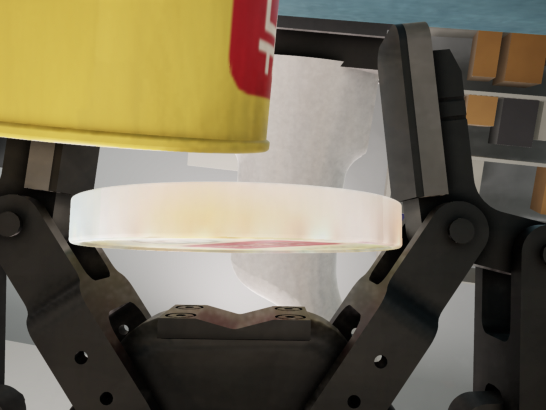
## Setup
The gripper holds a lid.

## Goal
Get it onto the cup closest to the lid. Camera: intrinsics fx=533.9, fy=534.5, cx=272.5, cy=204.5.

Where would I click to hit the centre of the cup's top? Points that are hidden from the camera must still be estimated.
(115,136)

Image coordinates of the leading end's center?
(239,207)

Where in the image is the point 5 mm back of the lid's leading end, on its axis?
(238,229)

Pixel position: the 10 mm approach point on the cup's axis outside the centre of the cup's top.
(113,182)

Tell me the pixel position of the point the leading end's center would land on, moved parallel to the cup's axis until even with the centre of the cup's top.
(244,148)

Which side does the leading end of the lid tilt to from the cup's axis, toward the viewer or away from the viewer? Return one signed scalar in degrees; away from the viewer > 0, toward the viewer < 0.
+17

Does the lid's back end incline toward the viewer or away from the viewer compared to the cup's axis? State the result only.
Toward
